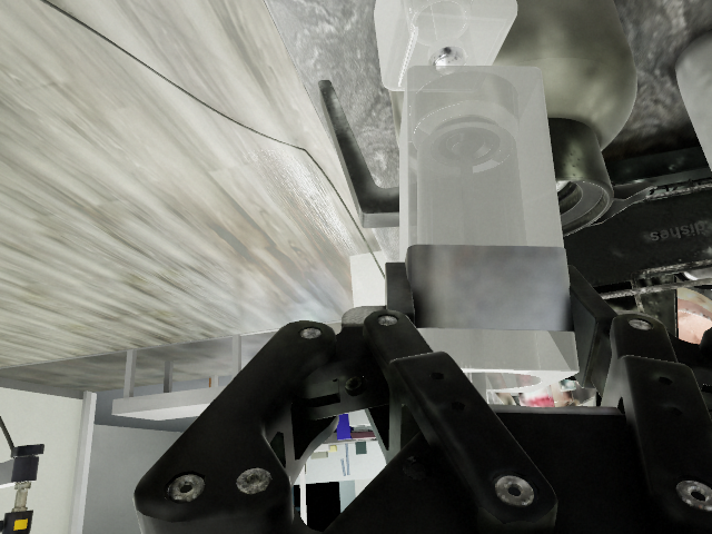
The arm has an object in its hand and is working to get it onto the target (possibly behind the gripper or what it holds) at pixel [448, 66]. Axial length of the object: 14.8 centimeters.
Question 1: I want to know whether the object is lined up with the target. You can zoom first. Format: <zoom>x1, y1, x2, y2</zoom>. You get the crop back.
<zoom>310, 10, 530, 230</zoom>
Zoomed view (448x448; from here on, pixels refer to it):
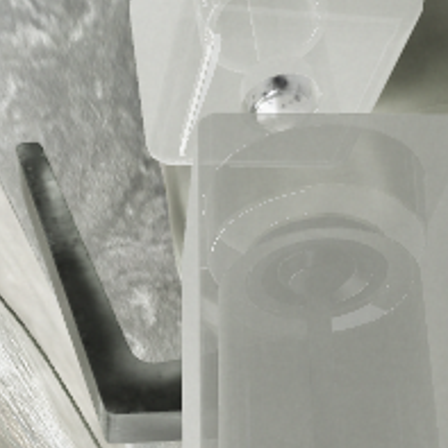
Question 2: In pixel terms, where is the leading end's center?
[312, 199]
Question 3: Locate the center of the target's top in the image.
[282, 115]
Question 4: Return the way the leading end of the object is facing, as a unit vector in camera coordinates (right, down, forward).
[0.03, -0.93, 0.36]
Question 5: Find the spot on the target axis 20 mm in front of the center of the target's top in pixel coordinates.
[297, 195]
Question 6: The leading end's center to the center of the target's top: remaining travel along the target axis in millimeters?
25 mm
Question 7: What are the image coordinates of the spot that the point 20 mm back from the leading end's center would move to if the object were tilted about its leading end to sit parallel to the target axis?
[329, 288]
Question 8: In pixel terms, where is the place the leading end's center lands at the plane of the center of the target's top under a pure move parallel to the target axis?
[292, 98]
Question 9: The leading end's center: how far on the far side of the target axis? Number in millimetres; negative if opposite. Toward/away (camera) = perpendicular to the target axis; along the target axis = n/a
-4
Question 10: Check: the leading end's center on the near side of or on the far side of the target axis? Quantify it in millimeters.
4 mm to the near side
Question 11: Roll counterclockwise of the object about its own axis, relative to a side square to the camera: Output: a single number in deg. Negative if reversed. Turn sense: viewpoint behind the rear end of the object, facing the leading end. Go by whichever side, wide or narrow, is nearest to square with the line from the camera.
-12
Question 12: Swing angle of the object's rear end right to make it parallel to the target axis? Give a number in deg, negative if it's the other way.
6
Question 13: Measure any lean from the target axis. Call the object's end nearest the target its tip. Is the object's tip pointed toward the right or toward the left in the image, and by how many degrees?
Toward the right, 6°
